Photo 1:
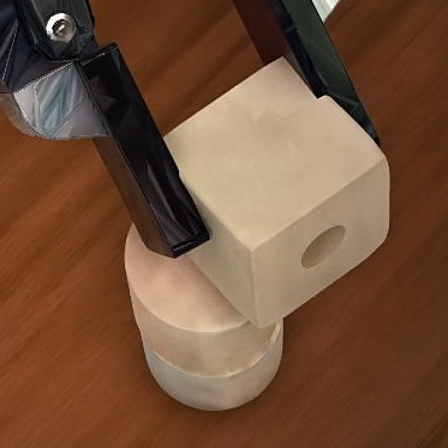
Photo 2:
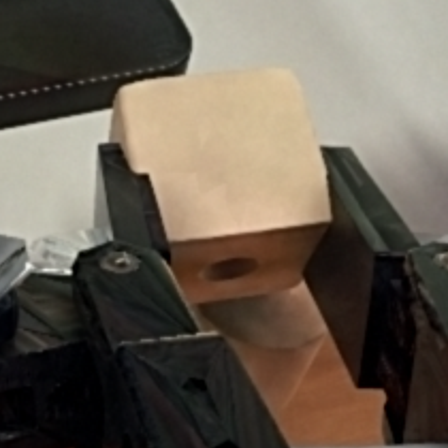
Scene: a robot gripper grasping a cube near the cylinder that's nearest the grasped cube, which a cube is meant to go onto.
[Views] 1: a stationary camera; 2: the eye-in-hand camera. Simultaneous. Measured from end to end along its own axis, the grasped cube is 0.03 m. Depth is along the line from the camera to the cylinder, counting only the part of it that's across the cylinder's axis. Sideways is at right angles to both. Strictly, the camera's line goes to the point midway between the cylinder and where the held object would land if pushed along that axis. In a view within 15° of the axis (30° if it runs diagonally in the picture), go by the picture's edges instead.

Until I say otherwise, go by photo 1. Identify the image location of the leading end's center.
[276, 237]
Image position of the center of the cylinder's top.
[203, 255]
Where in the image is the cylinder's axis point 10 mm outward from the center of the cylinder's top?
[202, 239]
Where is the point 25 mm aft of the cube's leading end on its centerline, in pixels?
[270, 163]
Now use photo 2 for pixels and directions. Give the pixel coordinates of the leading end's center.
[199, 226]
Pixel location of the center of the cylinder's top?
[262, 275]
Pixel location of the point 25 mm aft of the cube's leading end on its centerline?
[221, 163]
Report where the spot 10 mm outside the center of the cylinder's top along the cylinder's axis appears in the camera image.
[275, 243]
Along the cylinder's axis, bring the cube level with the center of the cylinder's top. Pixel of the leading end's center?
[192, 247]
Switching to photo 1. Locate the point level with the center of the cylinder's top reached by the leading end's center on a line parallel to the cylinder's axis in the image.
[275, 247]
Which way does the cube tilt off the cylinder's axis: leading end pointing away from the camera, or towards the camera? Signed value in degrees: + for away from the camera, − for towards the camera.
-12.8
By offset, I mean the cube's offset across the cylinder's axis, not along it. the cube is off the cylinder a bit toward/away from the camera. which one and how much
away, 1.6 mm
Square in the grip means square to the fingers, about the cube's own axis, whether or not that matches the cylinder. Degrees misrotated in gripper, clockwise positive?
-7.4°
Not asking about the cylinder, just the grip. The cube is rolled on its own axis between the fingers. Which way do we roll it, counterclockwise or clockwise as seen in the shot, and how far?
Clockwise, 7.4°
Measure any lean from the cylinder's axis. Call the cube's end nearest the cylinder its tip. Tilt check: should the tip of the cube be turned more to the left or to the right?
left
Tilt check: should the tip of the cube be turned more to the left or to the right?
left
